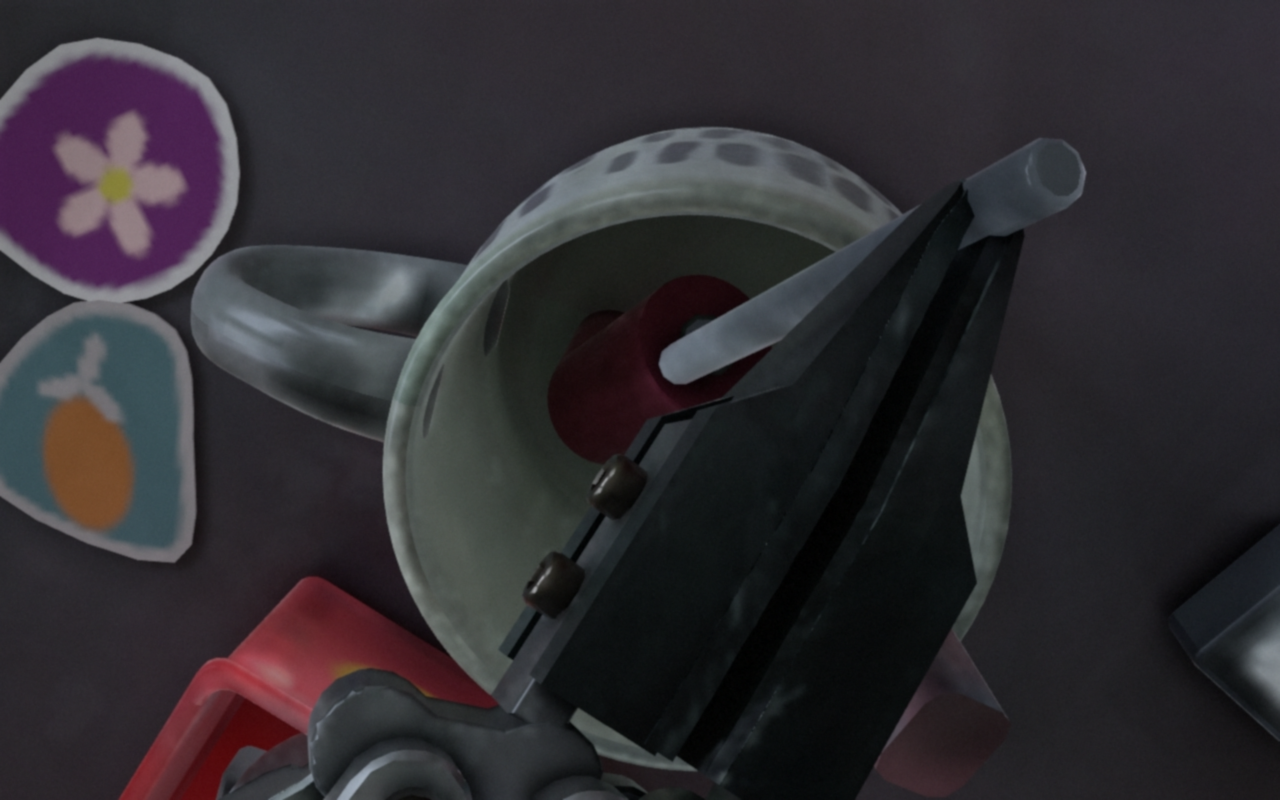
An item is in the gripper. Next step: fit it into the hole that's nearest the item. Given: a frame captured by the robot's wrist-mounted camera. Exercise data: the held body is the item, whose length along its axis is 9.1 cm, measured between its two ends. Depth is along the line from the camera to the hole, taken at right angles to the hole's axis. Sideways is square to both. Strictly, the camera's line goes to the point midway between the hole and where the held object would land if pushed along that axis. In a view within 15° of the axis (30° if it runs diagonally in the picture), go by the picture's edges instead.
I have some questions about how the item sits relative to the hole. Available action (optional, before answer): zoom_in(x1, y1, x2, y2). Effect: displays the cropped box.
zoom_in(550, 250, 810, 510)
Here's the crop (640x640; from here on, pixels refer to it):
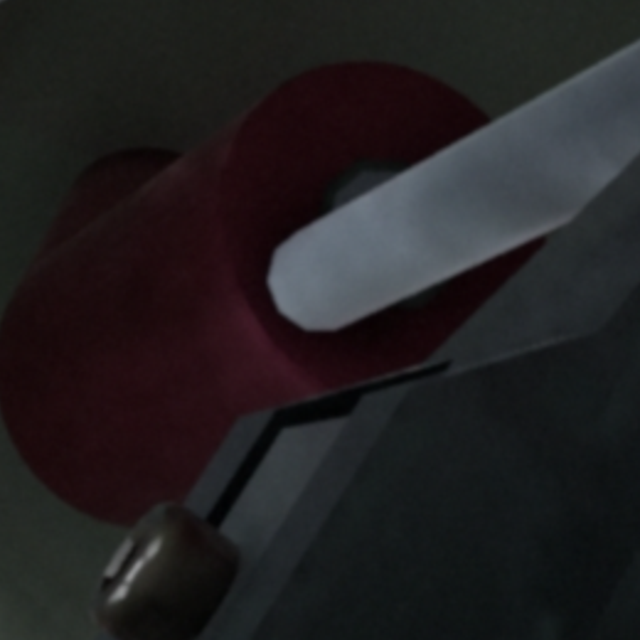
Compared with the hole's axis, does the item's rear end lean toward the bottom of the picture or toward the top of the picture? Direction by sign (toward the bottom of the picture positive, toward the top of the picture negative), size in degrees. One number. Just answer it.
1
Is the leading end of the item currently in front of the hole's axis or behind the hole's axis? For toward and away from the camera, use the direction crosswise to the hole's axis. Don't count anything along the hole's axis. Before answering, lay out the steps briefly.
Leading end at (312, 283), hole at (389, 232)
Gap along the axis ≈ 1.2 mm
Pushed straight in, it lands at (304, 287)
Its miss has a component of 100.9 px toward the viewer
Scale that way ≈ 13.42 px/mm
Offset = 100.9 / 13.42 = 7.5 mm
So: In front
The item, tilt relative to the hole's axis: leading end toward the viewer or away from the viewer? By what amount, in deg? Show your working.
If it were straight, the item would be seen about 29° from end-on
It's seen about 24° from end-on
Its rear end leans 29 - 24 = 5° toward the viewer, so its leading end points away from the viewer
So: Away, 5 degrees
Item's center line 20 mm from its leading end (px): (439, 218)
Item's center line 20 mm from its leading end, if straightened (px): (460, 197)
